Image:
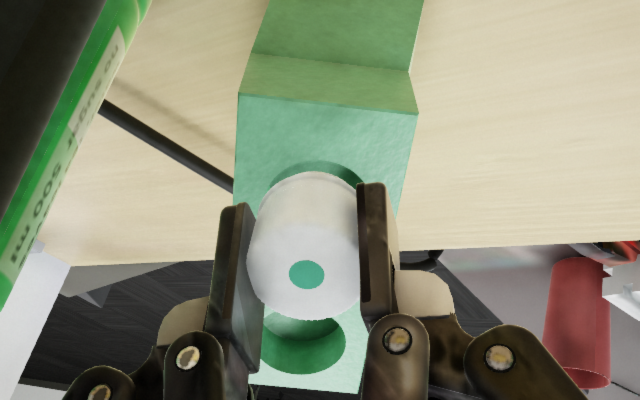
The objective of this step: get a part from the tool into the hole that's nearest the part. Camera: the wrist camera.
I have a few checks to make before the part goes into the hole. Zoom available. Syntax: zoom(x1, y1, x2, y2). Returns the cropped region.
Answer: zoom(150, 0, 500, 350)
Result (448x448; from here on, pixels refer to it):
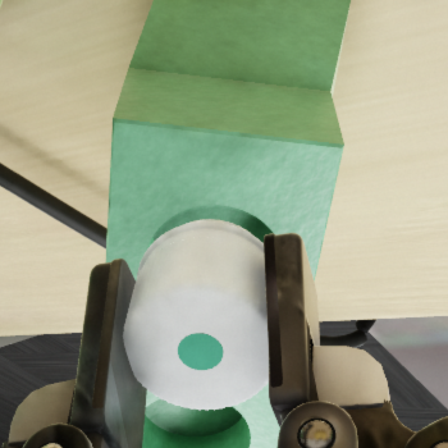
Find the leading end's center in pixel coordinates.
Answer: (211, 271)
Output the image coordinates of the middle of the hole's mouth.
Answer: (214, 265)
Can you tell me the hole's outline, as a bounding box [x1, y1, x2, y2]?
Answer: [145, 205, 283, 320]
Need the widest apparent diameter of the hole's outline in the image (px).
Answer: 138 px
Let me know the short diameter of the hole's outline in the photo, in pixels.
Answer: 115 px
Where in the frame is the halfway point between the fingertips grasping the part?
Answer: (203, 274)
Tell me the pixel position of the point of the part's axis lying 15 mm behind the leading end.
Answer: (206, 310)
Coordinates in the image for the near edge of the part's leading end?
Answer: (214, 218)
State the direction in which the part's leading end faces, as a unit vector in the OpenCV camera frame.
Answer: [0.07, -0.51, 0.86]
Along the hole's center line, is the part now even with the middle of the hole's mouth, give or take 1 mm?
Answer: No
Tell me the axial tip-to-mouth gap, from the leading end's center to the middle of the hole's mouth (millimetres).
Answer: 19.9 mm
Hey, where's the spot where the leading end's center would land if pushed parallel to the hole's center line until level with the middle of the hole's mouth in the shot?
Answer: (214, 224)
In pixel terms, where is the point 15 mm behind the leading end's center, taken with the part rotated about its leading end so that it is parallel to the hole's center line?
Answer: (210, 312)
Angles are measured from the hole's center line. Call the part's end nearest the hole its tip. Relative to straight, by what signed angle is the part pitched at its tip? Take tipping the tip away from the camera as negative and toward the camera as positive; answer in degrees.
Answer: -2°
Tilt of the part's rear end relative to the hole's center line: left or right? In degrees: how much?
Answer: Left, 3°
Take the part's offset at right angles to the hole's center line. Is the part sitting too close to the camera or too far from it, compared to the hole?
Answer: Too close
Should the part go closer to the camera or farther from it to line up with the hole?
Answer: Farther
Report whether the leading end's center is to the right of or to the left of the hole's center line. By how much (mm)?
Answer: Left, 0.6 mm
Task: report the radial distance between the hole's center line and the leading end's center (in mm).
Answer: 11.7 mm
